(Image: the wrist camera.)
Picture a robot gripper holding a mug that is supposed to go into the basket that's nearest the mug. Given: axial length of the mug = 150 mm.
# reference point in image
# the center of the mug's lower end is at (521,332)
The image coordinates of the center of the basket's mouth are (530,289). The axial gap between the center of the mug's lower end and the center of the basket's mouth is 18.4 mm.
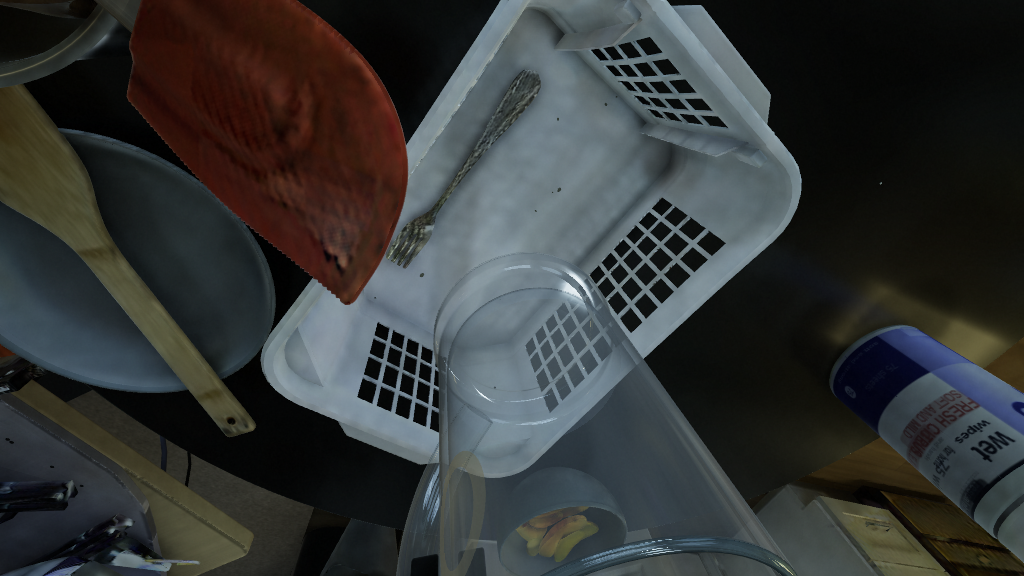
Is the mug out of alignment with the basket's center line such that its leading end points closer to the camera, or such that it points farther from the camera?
farther

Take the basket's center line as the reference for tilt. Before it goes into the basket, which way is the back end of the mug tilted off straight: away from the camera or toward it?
The back end is tilted 4° toward the camera.

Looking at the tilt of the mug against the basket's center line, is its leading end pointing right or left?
left

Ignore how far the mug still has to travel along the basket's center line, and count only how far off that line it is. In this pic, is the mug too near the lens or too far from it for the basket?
Too far
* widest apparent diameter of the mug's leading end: 173 px
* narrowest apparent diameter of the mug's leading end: 146 px
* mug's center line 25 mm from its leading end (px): (530,358)
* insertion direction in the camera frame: [-0.14, -0.49, 0.86]
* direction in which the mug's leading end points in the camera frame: [-0.15, -0.43, 0.89]
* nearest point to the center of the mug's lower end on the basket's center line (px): (536,307)
